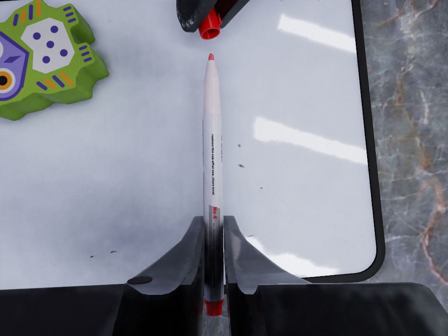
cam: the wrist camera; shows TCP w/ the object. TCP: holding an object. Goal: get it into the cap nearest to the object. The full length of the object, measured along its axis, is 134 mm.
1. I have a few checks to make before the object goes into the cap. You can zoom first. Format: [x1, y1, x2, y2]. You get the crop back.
[160, 0, 270, 110]
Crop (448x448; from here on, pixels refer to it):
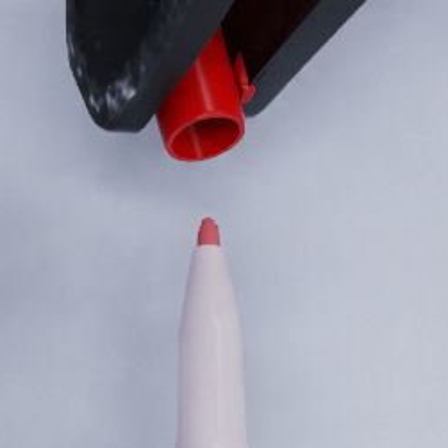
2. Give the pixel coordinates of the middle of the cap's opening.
[205, 138]
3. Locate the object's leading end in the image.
[208, 218]
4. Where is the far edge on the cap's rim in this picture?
[210, 155]
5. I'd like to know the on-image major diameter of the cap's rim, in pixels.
71 px
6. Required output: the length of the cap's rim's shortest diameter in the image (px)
37 px
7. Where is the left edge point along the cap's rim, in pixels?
[171, 149]
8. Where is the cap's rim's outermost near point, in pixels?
[201, 120]
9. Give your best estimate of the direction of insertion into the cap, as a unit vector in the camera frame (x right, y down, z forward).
[-0.26, -0.97, 0.02]
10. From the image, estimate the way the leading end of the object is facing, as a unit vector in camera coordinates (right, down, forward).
[-0.01, -1.00, 0.01]
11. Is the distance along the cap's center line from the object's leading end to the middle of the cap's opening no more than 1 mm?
no
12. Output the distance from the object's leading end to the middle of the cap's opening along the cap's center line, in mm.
8.6 mm
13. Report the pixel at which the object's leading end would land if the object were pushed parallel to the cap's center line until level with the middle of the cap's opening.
[191, 153]
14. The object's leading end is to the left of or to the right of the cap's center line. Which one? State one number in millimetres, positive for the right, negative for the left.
-2.3
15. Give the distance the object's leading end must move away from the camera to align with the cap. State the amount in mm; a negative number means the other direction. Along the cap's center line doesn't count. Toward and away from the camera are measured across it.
-2.4
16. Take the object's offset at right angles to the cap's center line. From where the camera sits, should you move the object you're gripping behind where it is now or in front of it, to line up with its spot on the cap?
In front
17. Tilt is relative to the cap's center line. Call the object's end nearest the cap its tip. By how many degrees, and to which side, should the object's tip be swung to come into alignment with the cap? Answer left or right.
14 degrees, left
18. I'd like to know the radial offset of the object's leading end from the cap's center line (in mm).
3.3 mm
